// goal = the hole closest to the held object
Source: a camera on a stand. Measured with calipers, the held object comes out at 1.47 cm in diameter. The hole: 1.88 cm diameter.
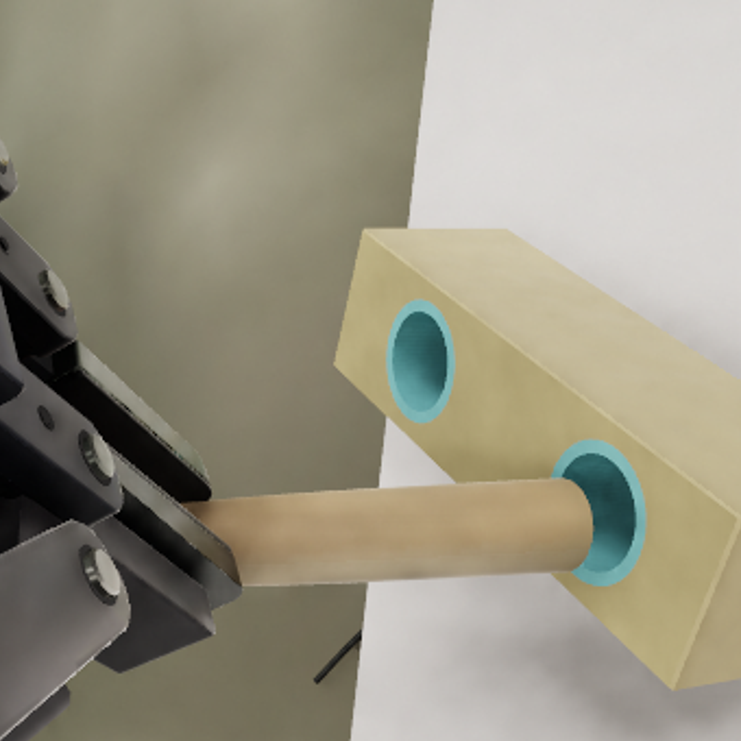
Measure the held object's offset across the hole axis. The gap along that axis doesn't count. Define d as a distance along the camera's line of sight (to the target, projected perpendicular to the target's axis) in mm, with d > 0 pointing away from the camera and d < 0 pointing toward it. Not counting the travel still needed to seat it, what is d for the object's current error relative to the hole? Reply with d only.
1
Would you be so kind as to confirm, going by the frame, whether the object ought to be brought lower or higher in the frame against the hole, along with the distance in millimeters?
Higher, 1 mm
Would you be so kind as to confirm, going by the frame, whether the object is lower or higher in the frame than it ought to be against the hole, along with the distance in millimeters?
Lower, 1 mm
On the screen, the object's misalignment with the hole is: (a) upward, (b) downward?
(b) downward
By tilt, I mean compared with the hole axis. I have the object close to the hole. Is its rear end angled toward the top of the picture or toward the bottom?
Top
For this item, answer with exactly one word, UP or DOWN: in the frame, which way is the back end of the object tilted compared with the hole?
UP
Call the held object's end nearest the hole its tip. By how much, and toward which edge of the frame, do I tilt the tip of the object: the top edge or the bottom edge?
2.6° toward the top edge
